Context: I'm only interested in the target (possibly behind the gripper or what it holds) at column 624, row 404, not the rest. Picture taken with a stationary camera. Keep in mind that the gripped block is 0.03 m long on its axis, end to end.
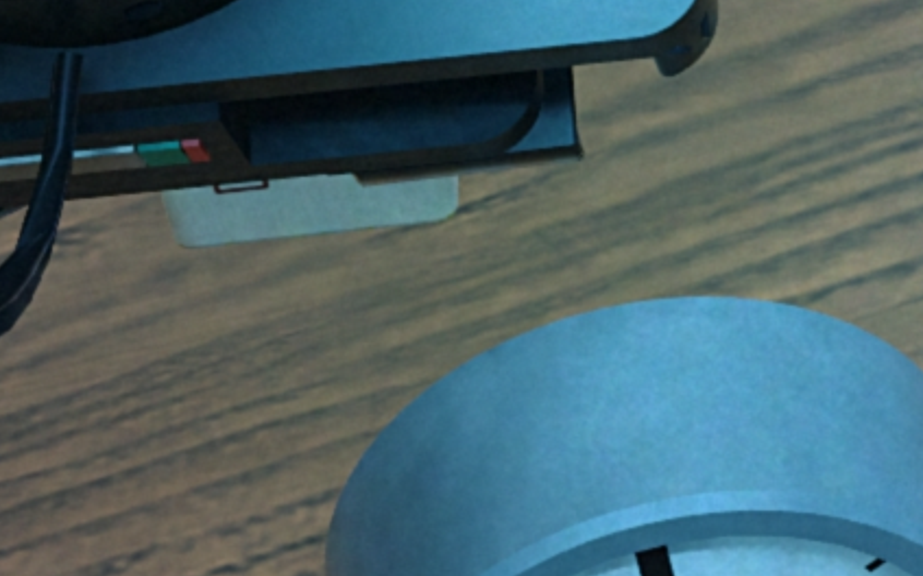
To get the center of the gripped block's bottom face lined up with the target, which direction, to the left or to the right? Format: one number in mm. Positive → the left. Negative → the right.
-24.7

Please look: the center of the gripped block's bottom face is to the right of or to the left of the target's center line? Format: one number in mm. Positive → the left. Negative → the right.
24.7

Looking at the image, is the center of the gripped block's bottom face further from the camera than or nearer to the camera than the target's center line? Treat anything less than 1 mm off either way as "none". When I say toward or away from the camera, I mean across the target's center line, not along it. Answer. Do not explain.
further

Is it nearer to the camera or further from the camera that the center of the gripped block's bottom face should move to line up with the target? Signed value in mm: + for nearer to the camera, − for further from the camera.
7.7

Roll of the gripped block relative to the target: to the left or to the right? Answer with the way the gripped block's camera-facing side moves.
left

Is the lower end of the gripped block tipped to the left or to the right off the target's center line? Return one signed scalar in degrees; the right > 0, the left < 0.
-1

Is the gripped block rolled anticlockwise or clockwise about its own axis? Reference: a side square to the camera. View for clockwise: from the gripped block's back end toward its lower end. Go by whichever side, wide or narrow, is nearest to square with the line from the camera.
clockwise
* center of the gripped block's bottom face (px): [320, 142]
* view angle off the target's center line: 44°
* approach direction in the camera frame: [0.15, 0.69, 0.71]
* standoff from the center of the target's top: 40.6 mm
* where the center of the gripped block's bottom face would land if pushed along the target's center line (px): [390, 408]
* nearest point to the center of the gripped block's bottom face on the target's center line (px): [565, 135]
